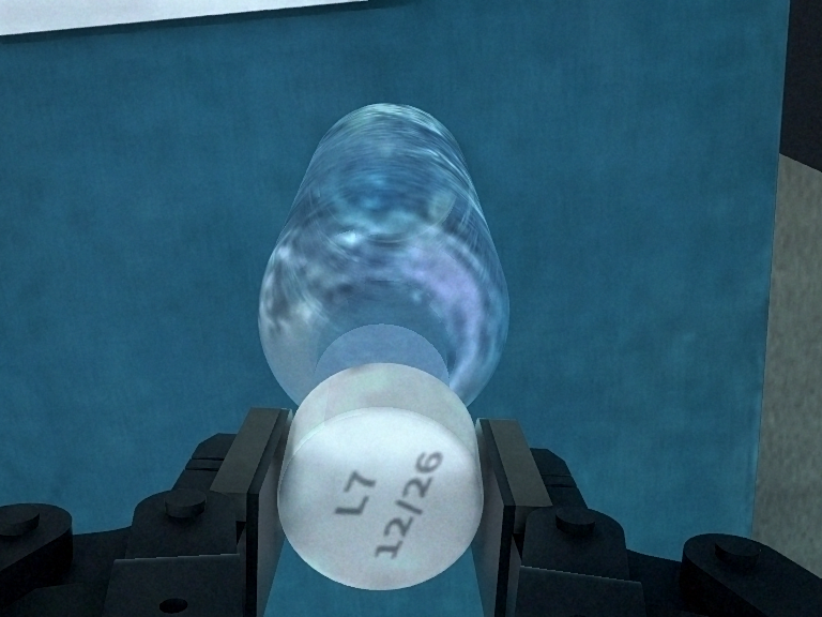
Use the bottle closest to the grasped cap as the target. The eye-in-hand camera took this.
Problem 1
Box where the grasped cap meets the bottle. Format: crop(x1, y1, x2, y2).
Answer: crop(240, 280, 540, 580)
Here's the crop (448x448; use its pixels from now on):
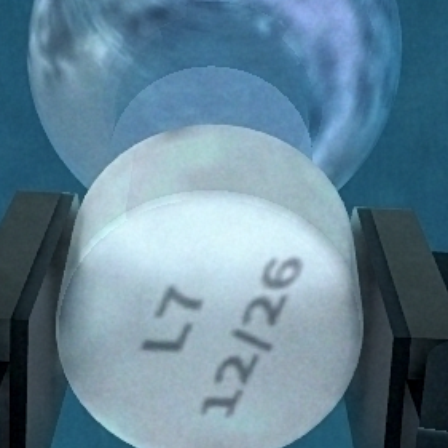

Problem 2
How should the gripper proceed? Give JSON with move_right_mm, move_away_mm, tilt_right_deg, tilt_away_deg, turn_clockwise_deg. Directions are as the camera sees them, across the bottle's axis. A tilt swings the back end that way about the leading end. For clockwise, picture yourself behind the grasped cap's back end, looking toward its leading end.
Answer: {"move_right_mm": -0.3, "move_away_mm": -1.9, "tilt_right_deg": 0, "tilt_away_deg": 1, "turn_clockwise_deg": 0}
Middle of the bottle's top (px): x=211, y=162
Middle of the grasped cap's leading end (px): x=212, y=254
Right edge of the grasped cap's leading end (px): x=353, y=255
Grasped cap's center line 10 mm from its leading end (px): x=211, y=298
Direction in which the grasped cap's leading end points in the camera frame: [-0.02, -0.32, 0.95]
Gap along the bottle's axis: 20.5 mm
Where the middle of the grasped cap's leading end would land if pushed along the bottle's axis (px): x=213, y=175
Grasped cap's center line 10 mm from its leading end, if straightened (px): x=212, y=300
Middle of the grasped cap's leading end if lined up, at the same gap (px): x=210, y=239
